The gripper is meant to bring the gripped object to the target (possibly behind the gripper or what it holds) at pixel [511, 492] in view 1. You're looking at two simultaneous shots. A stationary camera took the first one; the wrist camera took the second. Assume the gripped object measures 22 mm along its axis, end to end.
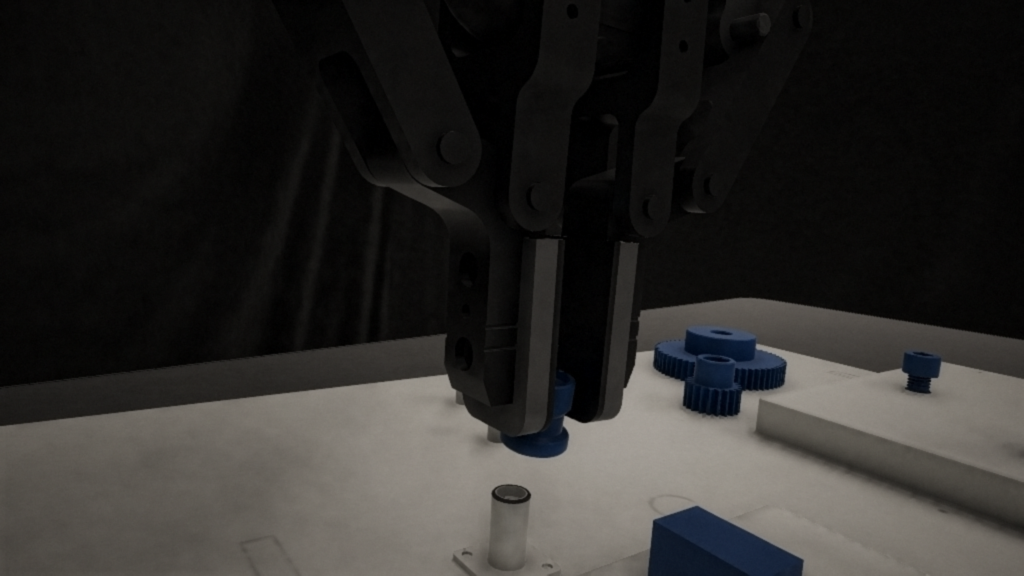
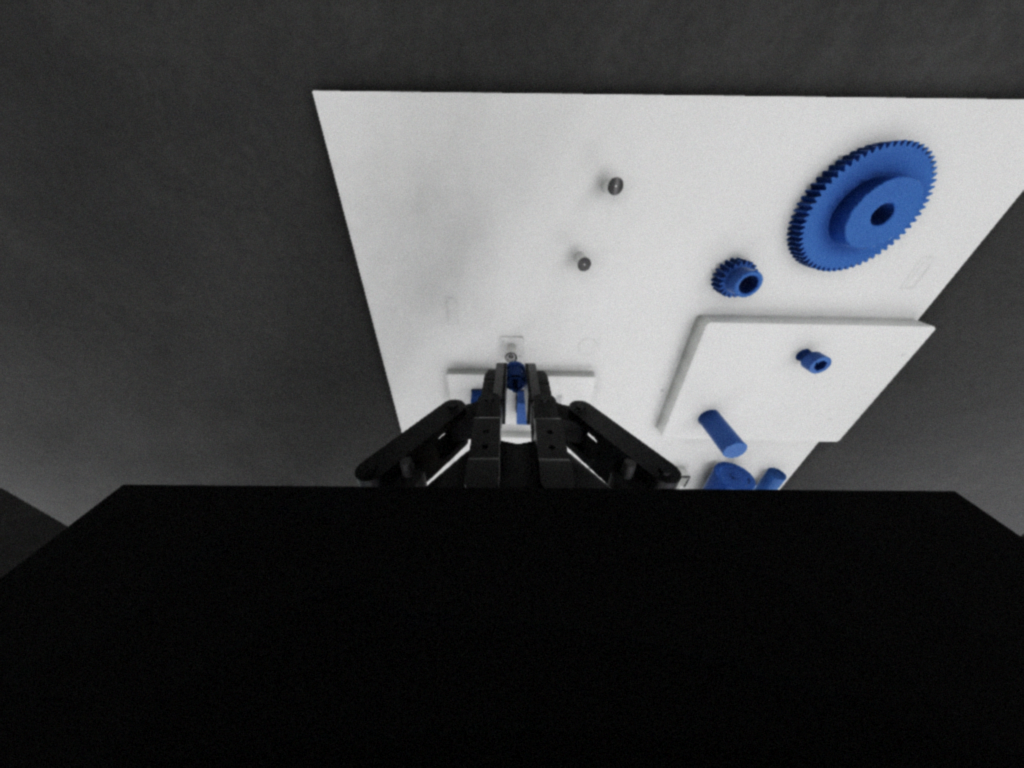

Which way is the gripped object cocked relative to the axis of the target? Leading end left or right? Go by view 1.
left
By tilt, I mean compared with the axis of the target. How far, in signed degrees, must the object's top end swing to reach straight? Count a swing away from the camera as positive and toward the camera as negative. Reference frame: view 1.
+4°
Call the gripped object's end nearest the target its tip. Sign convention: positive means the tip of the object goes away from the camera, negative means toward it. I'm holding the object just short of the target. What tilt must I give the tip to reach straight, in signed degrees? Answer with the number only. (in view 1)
-4
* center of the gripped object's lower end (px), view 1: (533, 442)
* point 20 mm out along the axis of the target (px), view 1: (517, 401)
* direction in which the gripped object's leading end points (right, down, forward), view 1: [-0.13, 0.97, 0.20]
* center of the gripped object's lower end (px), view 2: (515, 369)
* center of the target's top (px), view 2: (511, 357)
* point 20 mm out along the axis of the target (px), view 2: (510, 372)
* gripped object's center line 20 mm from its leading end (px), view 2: (515, 388)
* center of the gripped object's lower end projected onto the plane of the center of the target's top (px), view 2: (515, 361)
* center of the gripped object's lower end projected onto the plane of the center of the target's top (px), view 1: (529, 494)
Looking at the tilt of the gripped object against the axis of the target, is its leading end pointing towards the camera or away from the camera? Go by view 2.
towards
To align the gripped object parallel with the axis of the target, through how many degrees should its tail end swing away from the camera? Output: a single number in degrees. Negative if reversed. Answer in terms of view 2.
-6
